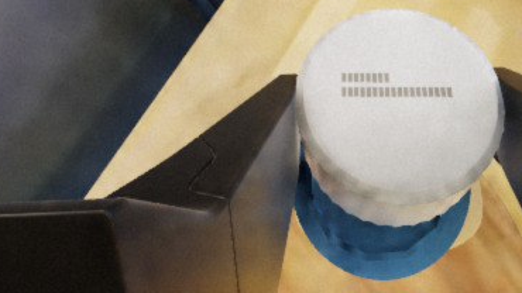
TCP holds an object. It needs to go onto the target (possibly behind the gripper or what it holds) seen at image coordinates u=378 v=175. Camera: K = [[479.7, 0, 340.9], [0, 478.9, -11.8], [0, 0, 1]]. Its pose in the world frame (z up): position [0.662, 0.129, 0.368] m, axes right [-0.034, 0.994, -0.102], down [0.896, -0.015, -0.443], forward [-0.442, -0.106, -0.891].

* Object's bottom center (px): (390, 130)
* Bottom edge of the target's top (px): (381, 263)
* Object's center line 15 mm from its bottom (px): (396, 104)
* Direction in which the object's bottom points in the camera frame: [0.00, 0.60, 0.80]
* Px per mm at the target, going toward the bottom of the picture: 4.6
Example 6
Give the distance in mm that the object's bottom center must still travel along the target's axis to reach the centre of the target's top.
Hard to tell when looking along the axis: roughly 0 to 10 mm. A look from the side would help.
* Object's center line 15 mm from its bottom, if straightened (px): (389, 117)
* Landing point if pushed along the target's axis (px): (390, 134)
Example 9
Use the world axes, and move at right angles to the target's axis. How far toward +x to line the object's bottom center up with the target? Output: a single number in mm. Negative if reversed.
9.4
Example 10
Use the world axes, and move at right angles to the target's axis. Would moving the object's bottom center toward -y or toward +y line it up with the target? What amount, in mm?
-y, 2.8 mm
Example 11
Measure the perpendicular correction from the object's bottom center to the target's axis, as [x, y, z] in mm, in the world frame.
[9.4, -2.8, 0.0]
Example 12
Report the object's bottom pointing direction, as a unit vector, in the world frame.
[0.18, -0.09, -0.98]
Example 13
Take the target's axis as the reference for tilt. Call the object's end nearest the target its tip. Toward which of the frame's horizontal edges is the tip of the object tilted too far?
Toward the bottom edge
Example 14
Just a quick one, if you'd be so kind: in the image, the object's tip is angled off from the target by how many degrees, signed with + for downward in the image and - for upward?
+10°
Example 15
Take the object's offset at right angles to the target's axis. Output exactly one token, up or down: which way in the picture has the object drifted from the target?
up
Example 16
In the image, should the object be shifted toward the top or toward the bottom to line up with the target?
Toward the bottom
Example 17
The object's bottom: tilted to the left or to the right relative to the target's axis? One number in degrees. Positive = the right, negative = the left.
-6
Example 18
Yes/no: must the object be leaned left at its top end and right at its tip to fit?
yes
